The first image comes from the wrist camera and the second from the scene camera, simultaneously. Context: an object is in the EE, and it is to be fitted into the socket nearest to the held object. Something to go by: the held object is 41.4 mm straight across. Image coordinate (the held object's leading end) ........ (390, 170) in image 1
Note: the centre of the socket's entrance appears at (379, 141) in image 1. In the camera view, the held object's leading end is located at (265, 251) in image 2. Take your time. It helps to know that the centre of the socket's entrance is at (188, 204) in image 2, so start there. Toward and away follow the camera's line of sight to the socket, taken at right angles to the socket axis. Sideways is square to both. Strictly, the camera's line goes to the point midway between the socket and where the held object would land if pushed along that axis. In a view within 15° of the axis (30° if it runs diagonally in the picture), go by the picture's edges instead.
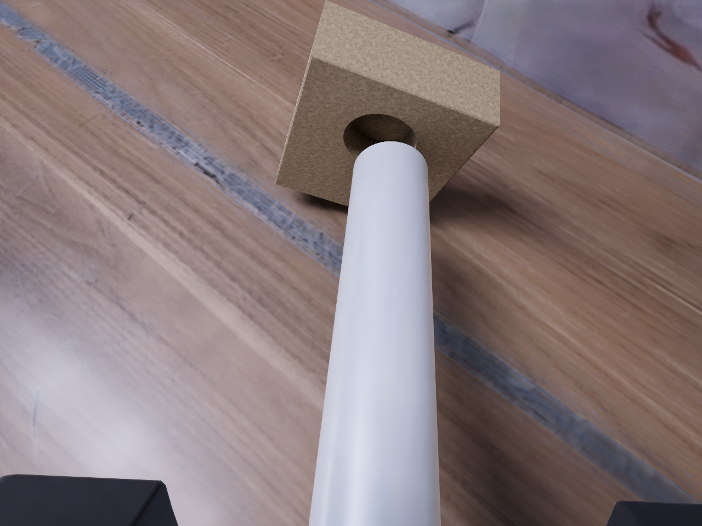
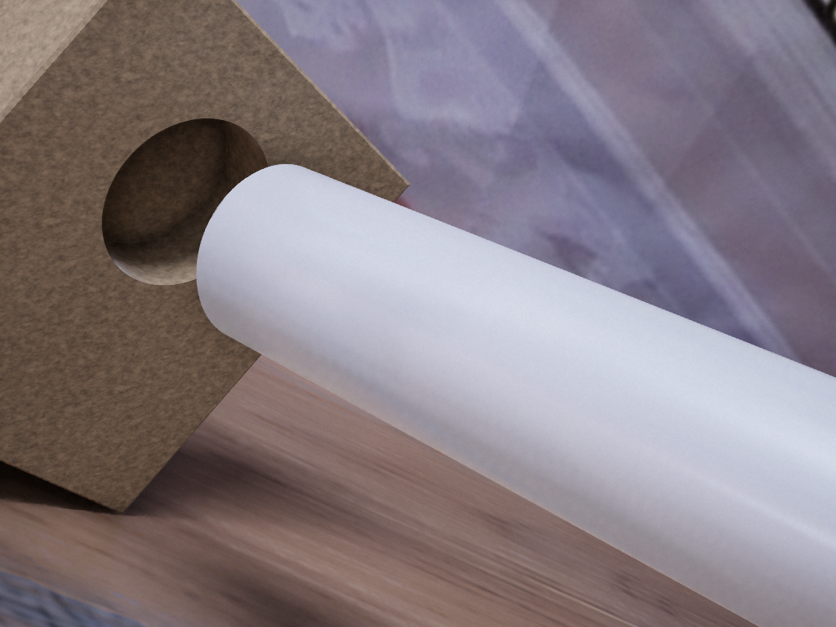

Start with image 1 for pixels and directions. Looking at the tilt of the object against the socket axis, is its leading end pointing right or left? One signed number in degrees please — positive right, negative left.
-3

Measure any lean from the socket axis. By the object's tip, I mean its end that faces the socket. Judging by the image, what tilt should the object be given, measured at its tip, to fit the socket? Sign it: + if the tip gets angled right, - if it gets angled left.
3°

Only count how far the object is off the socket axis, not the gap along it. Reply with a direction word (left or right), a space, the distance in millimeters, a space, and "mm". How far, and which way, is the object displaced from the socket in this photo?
right 8.5 mm

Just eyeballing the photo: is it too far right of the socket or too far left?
It's too far right.

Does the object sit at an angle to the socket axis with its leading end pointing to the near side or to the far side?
Far side

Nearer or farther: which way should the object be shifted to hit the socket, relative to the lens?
Farther

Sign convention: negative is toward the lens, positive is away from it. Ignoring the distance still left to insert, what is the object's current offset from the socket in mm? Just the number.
-1.4
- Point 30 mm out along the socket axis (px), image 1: (373, 182)
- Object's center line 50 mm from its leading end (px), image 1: (387, 236)
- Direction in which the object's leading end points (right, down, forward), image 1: [0.08, -0.78, 0.62]
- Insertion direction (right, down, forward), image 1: [0.15, -0.89, 0.44]
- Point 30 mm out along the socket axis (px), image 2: (256, 268)
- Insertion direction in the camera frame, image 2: [-0.60, -0.52, 0.62]
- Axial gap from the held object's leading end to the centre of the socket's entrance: 2.11 cm
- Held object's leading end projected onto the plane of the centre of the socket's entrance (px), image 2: (219, 208)
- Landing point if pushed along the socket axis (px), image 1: (394, 141)
